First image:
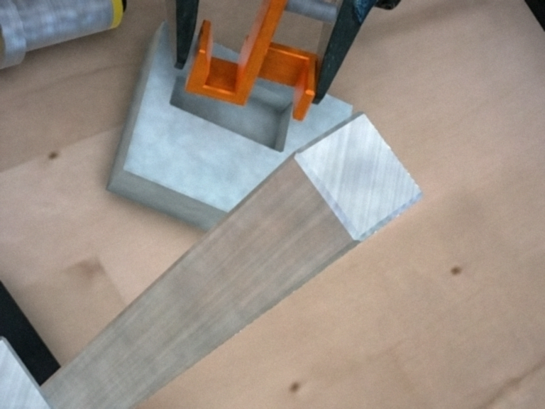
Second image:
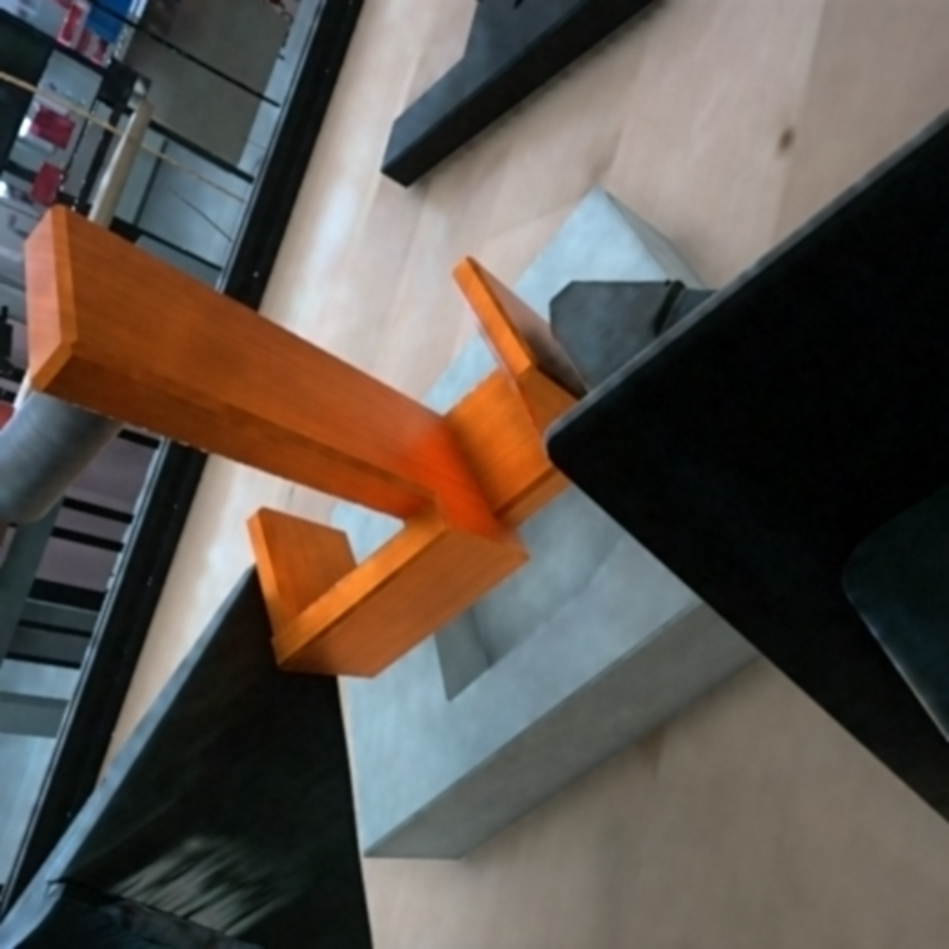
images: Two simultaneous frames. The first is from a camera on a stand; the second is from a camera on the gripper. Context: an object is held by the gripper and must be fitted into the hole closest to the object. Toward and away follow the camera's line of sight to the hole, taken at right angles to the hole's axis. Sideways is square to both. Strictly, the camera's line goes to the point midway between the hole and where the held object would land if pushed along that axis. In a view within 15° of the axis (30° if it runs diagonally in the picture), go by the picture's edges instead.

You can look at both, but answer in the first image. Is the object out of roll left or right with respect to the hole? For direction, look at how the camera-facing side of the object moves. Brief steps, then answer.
Across its leading end, its midline runs from [187, 71] to [303, 103]
Matched to the hole, that would run from [187, 70] to [303, 104]
So it's rolled about 2° right
Answer: Right

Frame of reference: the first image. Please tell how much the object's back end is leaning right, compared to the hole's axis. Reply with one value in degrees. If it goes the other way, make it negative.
-15

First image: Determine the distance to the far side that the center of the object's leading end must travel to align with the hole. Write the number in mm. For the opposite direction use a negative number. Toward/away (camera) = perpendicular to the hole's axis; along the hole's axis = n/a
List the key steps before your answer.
The first image: leading end at [246, 87], hole at [233, 102]
The second image: leading end at [468, 512], hole at [532, 533]
Let g be the gap along the axis, d the offset away from the first image's camera, and s the offset to the right in the first image
s ≈ -0.2 mm
In the first image it looks 8.5 mm out along the axis: 0.63 g + 0.78 d = 8.5
In the second image it looks 9.8 mm out along the axis: 0.78 g - 0.29 d + 0.56 s = 9.8
Solving: g = 12.9 mm, d = 0.5 mm
Answer: -0.5

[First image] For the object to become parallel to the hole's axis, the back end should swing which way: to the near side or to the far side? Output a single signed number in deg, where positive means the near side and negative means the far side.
6
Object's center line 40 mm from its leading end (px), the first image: [273, 18]
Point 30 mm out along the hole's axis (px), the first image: [264, 69]
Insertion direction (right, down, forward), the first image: [-0.45, 0.40, 0.80]
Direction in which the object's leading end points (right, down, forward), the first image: [-0.29, 0.63, 0.72]
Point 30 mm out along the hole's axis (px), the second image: [366, 473]
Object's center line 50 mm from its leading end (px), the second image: [149, 381]
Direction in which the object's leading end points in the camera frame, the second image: [0.58, 0.28, 0.76]
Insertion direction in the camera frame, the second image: [0.78, 0.31, 0.55]
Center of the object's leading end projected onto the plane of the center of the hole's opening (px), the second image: [533, 535]
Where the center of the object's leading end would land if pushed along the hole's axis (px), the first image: [233, 101]
